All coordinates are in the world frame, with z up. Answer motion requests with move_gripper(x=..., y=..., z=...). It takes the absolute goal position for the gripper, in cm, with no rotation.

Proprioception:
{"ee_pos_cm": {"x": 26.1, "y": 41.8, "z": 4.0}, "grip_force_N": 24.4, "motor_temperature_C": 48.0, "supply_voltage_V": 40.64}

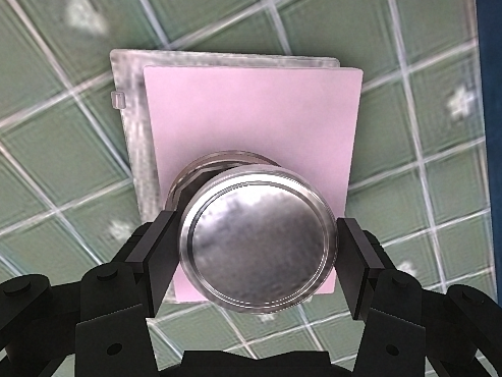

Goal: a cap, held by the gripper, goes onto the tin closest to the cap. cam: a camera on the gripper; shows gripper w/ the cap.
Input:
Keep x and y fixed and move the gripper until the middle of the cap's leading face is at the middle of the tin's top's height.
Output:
move_gripper(x=26.1, y=41.8, z=3.1)
